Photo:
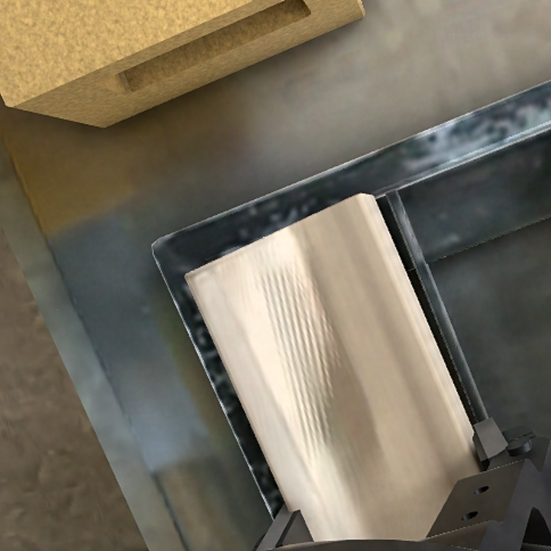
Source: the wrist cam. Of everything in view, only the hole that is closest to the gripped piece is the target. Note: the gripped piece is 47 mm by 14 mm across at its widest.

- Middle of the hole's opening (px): x=206, y=48
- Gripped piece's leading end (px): x=278, y=234
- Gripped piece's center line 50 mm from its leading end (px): x=363, y=428
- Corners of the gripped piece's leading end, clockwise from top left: x=181, y=275, x=360, y=192, x=374, y=194, x=208, y=271
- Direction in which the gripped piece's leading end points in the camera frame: [-0.39, -0.92, -0.06]
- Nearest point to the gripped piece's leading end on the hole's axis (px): x=282, y=233
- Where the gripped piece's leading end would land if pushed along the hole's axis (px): x=203, y=49
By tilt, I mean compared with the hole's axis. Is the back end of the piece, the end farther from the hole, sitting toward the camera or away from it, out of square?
Toward the camera
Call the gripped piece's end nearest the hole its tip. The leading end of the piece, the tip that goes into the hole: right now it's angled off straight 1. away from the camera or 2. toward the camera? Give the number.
1
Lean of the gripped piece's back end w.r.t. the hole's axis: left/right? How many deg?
Right, 1°
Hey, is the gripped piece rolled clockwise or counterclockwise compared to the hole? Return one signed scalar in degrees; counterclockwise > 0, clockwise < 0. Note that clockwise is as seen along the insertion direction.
6
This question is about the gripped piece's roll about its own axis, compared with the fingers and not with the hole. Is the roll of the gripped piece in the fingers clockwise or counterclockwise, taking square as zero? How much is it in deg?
Counterclockwise, 10°
